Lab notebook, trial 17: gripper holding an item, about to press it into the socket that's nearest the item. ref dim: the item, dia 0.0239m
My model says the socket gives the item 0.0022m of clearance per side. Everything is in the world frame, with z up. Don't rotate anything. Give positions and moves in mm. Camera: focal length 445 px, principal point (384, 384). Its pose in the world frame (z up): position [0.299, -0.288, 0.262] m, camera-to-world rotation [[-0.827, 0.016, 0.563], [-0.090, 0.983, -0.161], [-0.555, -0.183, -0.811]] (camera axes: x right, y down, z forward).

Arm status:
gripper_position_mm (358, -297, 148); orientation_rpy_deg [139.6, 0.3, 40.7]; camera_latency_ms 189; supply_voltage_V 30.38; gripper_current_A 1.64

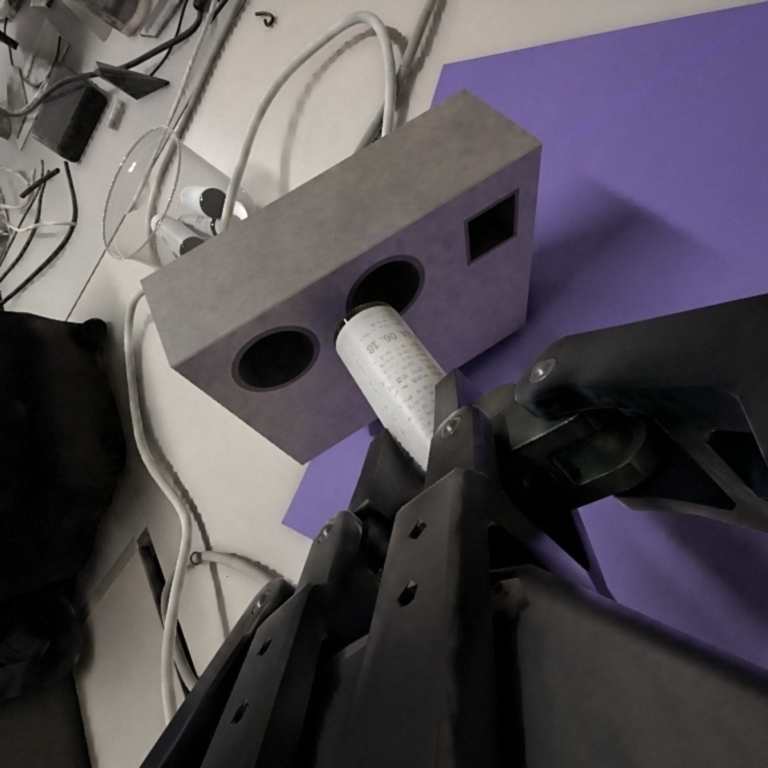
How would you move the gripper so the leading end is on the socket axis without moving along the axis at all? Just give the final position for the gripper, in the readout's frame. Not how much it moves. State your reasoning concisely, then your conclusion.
Now at (358, -297, 148)
Move by (-8, -7, -12)
x: 358 - 8 = 350
y: -297 - 7 = -304
z: 148 - 12 = 136
Final answer: (350, -304, 136)
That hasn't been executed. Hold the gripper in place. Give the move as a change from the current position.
(0, 0, 0)
